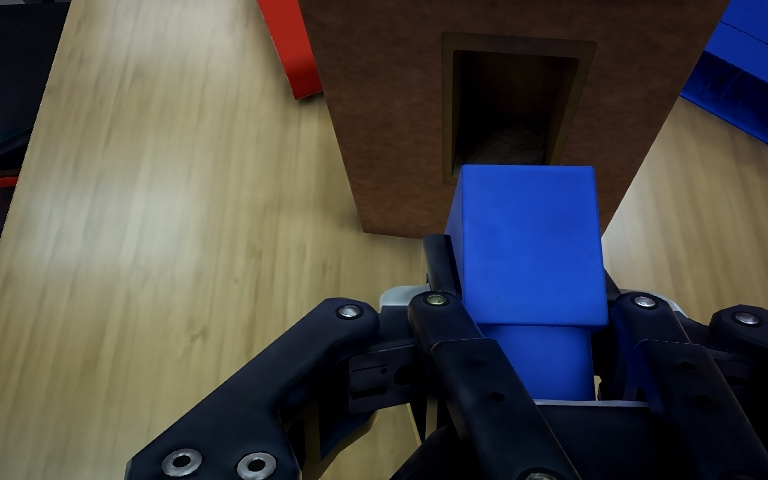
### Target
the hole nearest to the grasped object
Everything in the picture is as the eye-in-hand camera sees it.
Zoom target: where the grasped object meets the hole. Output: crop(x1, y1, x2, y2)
crop(320, 0, 760, 440)
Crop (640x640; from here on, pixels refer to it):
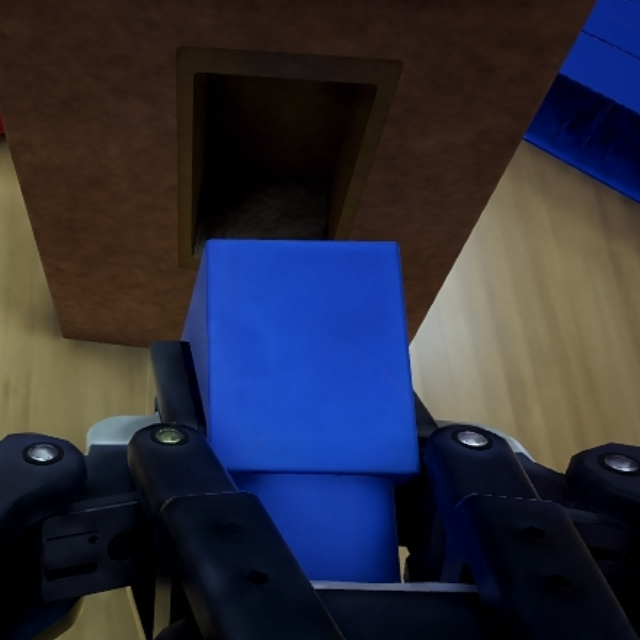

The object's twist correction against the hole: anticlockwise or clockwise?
The twist correction is anticlockwise.

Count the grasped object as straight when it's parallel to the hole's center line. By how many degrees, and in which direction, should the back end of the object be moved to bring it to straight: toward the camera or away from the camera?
7°, toward the camera

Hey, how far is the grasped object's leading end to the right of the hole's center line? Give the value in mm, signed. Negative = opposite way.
2.7

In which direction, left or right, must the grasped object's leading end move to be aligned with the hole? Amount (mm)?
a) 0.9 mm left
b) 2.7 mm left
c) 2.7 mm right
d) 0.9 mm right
b

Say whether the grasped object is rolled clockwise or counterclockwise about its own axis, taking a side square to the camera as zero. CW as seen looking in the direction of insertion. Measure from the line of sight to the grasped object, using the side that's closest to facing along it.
clockwise

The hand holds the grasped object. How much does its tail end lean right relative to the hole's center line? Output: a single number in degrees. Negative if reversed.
8

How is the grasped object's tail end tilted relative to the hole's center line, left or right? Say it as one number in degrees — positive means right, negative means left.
8

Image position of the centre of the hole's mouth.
[268, 185]

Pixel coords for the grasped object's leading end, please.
[268, 309]

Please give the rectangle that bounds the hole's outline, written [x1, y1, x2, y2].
[190, 71, 378, 270]

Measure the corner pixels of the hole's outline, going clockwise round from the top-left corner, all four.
[193, 71], [378, 84], [324, 270], [190, 256]

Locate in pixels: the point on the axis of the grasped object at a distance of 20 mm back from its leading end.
[272, 408]

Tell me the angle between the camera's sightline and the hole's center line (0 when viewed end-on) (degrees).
54

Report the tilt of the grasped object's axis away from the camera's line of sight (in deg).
69

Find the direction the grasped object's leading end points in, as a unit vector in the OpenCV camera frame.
[0.02, -0.95, 0.32]

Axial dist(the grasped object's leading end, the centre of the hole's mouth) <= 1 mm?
no

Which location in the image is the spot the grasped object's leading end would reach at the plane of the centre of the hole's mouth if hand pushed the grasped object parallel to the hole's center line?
[281, 184]

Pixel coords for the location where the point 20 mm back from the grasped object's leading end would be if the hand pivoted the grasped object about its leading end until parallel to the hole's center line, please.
[258, 403]
